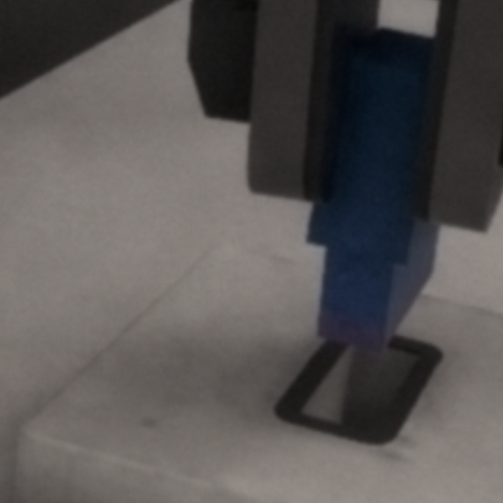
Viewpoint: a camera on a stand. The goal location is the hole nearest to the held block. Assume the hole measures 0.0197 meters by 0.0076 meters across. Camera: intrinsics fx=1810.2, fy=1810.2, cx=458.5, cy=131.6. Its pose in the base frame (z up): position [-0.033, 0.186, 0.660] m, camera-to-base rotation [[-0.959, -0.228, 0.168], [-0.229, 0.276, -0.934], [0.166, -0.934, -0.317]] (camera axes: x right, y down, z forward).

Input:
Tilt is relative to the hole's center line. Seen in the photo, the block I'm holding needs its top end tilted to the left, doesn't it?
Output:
No
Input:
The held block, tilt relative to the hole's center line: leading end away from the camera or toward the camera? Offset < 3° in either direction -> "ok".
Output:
Away
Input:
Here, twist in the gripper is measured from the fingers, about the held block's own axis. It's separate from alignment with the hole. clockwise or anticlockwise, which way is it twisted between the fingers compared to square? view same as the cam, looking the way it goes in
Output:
clockwise
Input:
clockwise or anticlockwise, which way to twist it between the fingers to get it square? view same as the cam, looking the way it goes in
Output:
anticlockwise
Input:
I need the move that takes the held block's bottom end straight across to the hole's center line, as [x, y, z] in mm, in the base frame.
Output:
[0.1, 0.1, 0.0]
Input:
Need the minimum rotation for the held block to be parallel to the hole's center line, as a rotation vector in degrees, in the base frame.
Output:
[4, -1, 0]
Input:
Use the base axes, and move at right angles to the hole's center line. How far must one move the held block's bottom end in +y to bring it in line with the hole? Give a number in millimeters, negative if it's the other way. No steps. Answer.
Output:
0.1
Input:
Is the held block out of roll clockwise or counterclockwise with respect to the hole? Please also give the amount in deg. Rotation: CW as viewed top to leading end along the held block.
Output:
Clockwise, 1°
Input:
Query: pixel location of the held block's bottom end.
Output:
(376, 304)
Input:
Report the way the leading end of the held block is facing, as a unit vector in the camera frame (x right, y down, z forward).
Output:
[-0.13, 0.91, 0.38]
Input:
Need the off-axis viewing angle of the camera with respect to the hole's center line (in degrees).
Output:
63°
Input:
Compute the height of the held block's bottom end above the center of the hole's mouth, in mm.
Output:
8.4 mm
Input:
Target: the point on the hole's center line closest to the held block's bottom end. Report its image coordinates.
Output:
(375, 304)
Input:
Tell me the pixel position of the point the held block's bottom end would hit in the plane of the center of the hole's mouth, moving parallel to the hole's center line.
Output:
(364, 380)
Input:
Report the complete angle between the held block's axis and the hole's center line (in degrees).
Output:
4°
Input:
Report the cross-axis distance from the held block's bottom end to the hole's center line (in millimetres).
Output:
0.1 mm
